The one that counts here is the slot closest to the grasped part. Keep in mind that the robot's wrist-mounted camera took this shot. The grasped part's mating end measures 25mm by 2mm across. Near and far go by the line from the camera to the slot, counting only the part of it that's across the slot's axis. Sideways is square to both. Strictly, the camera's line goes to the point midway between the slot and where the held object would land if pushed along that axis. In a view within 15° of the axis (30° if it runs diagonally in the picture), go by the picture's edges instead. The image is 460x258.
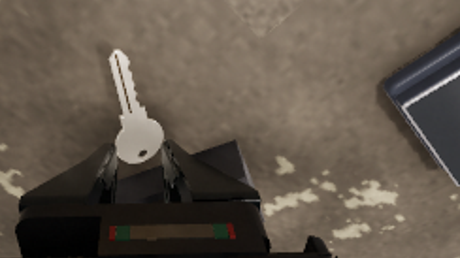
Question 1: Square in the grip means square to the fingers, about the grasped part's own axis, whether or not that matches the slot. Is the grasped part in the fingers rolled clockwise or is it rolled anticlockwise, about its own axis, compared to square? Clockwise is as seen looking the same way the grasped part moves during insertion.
Anticlockwise

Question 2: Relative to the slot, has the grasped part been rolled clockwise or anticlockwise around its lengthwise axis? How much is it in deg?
24° anticlockwise

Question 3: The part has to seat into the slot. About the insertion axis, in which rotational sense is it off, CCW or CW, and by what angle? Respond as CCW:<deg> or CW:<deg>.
CCW:24

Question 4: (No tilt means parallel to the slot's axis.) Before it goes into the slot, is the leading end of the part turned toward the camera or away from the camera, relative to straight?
away

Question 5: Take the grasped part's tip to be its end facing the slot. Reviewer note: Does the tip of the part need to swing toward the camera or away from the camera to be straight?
The tip needs to swing 8° toward the camera.

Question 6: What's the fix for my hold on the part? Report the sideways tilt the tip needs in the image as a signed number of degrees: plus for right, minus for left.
12°

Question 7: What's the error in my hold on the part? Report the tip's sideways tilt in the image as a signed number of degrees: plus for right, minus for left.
-12°
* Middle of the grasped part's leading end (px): (144, 160)
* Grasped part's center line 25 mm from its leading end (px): (134, 121)
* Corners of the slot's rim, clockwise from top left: (130, 202), (178, 186), (179, 193), (130, 209)
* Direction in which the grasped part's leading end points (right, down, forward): [0.19, 0.73, 0.66]
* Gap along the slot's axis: 25.5 mm
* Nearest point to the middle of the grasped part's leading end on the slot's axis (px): (133, 165)
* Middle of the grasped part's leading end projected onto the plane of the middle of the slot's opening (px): (164, 193)
